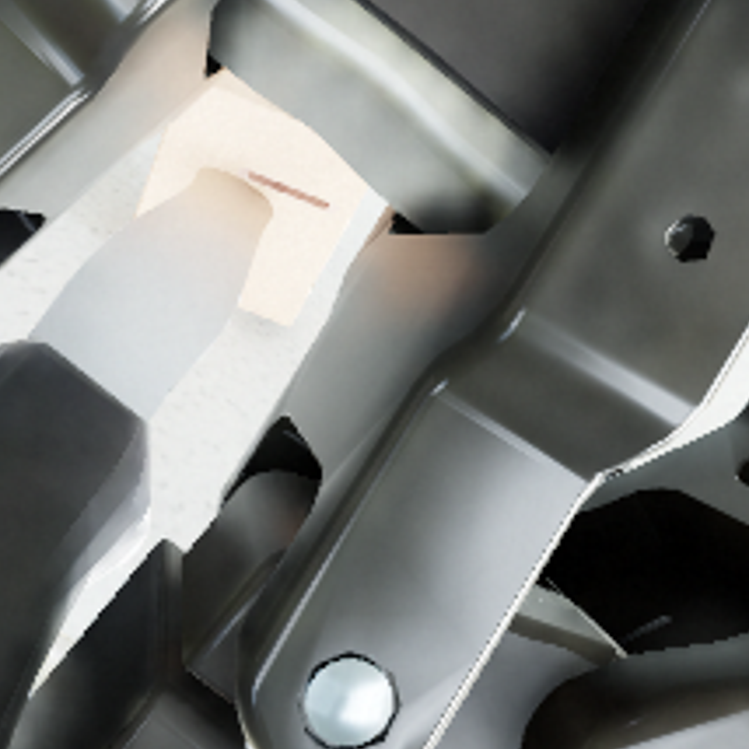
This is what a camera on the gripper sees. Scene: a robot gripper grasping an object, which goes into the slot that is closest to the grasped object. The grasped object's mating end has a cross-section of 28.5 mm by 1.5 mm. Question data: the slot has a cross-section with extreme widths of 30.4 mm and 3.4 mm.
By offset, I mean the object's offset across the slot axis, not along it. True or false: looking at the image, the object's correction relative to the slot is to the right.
True

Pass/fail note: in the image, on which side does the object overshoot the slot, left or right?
Left

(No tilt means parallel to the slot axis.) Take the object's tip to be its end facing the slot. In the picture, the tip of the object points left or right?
right

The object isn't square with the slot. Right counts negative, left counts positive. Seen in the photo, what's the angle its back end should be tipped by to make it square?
-3°

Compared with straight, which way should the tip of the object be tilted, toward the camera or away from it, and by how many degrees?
Toward the camera, 14°

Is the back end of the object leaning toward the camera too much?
Yes

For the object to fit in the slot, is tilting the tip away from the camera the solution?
No

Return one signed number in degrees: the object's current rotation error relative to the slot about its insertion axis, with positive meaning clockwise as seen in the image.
8
